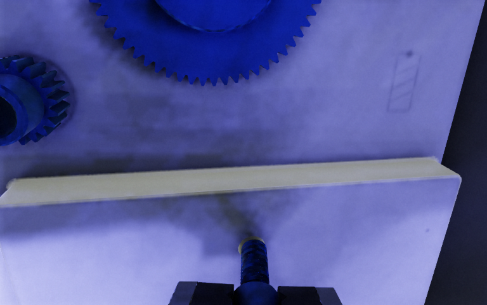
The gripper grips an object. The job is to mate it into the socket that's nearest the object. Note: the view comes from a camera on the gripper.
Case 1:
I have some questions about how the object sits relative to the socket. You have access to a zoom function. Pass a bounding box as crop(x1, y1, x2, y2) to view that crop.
crop(180, 175, 310, 305)
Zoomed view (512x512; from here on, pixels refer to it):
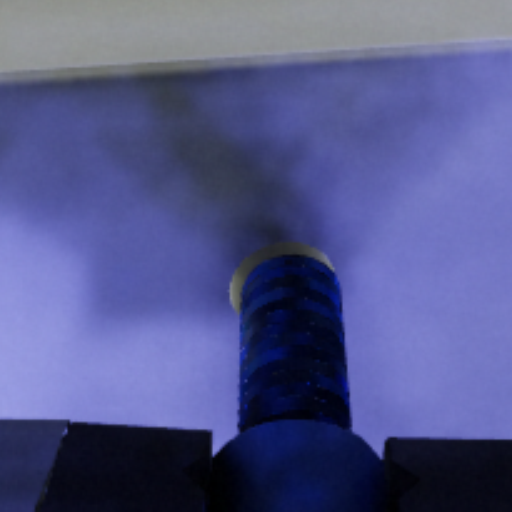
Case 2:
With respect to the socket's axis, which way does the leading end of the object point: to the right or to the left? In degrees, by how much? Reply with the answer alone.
Right, 11°
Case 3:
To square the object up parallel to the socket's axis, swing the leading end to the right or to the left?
Left
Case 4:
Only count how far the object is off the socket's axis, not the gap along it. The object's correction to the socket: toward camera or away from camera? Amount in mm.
Away from camera, 3 mm.
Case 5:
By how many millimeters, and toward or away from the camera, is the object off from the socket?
3 mm toward the camera.
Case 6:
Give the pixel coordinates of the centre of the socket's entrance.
(282, 287)
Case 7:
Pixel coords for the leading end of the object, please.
(290, 289)
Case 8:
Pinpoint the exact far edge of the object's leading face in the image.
(302, 327)
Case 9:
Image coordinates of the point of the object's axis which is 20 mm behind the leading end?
(293, 486)
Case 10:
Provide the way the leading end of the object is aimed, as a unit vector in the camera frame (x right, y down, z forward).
[0.02, -0.40, 0.91]
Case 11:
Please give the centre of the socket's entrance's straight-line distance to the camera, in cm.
11.5 cm
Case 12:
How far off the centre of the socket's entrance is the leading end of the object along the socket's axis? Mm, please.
4 mm
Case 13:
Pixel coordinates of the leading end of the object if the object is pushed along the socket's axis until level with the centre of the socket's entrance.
(282, 262)
